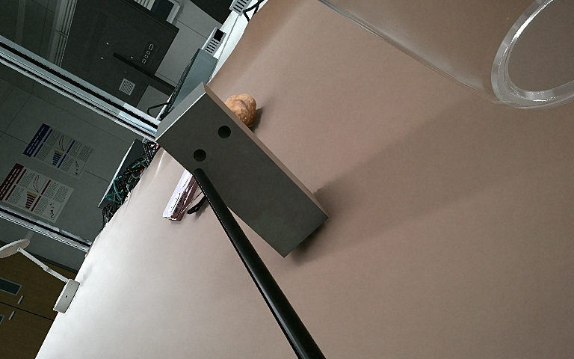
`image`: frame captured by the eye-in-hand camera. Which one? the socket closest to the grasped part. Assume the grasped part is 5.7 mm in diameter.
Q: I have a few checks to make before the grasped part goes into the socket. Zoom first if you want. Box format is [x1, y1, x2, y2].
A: [140, 110, 240, 210]
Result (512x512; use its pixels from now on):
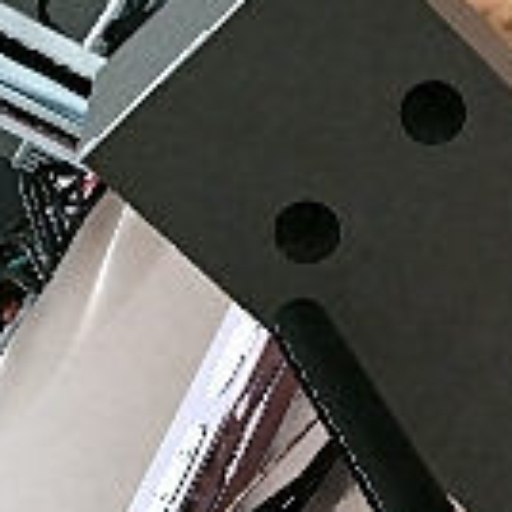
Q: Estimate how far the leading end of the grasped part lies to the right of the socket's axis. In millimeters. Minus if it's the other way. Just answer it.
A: -1.4
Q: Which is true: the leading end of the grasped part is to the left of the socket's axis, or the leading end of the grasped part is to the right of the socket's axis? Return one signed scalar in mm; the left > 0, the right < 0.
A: 1.4
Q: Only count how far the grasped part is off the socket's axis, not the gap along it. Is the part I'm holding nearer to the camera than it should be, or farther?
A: It's farther than it should be.
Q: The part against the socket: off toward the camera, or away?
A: away
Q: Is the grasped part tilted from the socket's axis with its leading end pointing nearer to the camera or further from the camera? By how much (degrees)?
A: Nearer, 3°
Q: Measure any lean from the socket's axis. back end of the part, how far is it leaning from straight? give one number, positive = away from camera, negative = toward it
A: +3°
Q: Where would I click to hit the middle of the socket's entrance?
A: [307, 232]
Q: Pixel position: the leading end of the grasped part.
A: [301, 326]
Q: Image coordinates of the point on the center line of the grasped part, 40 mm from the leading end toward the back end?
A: [405, 496]
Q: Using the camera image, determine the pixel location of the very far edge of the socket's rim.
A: [310, 264]
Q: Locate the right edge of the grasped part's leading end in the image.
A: [331, 322]
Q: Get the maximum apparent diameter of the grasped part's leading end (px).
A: 61 px
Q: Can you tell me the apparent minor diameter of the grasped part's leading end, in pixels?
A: 55 px
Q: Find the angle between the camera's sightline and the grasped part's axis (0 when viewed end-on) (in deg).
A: 24°
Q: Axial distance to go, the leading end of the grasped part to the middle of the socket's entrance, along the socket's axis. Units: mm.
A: 26.3 mm
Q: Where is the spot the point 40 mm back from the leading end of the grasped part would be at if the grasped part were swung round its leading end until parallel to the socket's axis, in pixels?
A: [313, 488]
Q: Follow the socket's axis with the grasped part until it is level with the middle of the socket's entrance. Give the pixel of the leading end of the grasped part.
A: [295, 246]
